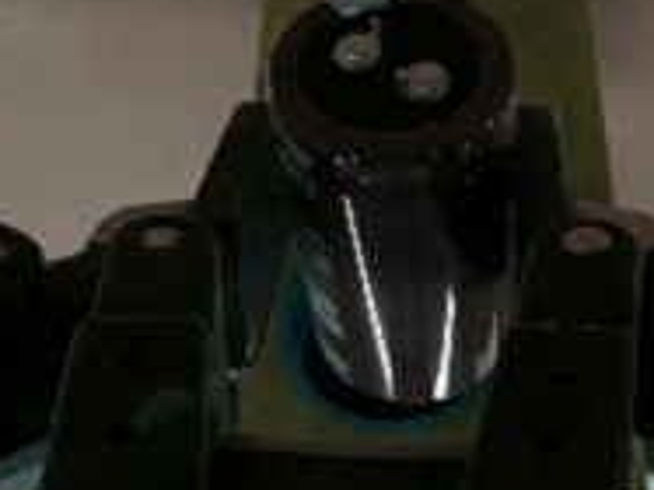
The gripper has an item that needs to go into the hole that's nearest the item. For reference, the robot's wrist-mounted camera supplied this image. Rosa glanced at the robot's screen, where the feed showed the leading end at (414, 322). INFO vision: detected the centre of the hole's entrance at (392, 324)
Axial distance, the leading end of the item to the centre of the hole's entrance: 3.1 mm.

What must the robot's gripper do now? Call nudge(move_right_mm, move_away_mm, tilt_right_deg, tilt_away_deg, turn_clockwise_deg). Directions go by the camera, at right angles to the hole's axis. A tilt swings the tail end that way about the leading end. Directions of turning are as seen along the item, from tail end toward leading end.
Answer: nudge(-3.5, 1.2, -1, -12, 0)
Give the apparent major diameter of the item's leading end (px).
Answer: 193 px
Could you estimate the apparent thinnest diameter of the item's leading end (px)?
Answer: 158 px
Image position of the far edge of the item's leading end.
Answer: (403, 247)
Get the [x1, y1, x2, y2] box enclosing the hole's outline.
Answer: [288, 233, 495, 421]
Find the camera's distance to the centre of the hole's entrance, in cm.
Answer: 18.8 cm
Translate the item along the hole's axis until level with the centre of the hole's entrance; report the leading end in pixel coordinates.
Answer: (415, 328)
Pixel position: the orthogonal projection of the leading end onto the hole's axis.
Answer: (390, 318)
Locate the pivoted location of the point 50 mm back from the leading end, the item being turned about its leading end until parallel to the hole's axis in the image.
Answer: (399, 185)
